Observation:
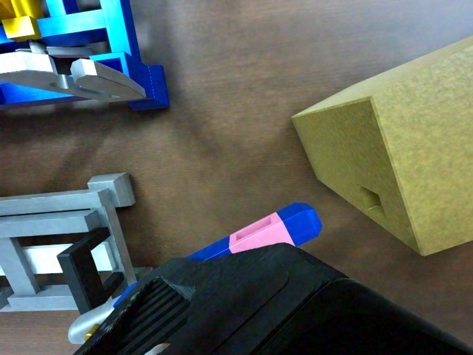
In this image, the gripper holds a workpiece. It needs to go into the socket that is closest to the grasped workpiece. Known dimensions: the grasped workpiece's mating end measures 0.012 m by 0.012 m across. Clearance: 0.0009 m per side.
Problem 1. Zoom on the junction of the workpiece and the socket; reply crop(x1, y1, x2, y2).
crop(180, 70, 440, 330)
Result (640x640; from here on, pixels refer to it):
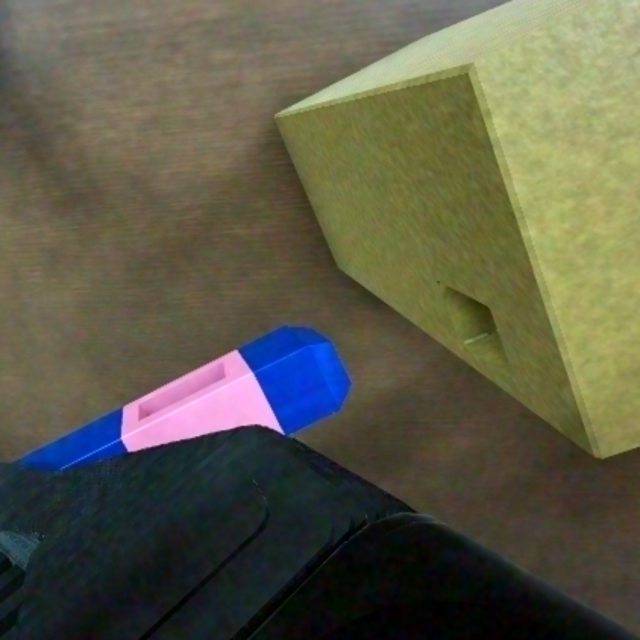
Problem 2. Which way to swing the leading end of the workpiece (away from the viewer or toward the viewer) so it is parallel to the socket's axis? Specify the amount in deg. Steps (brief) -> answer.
Leading end at (331, 354)
30 mm back along its center line: (172, 433)
If it were straight, that would be at (170, 420)
The difference has a component of 4.5 px toward the viewer
At about 1.43 px/mm, that's 4.5 / 1.43 = 3.1 mm
Its tail end leans asin(3.1 / 30) = 6° that way, so its leading end points away from the viewer
Final answer: Toward, 6°
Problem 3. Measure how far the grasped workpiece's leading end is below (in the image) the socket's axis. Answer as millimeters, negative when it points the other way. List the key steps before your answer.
Leading end at (331, 354), socket at (473, 327)
Gap along the axis ≈ 22.6 mm
Pushed straight in, it lands at (468, 298)
Its miss has a component of 30.5 px toward the top of the picture
Scale that way ≈ 6.74 px/mm
Offset = 30.5 / 6.74 = 4.5 mm
Final answer: -4.5
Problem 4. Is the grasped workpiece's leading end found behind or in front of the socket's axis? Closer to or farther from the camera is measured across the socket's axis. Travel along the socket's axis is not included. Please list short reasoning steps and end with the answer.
Leading end at (331, 354), socket at (473, 327)
Gap along the axis ≈ 22.6 mm
Pushed straight in, it lands at (468, 298)
Its miss has a component of 12.2 px toward the viewer
Scale that way ≈ 2.48 px/mm
Offset = 12.2 / 2.48 = 4.9 mm
Final answer: In front
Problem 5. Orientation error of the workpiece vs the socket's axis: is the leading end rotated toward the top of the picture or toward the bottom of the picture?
Up
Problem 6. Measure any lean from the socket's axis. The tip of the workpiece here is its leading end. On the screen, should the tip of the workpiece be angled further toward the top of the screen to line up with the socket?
No
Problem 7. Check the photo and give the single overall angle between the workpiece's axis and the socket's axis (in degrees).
7°
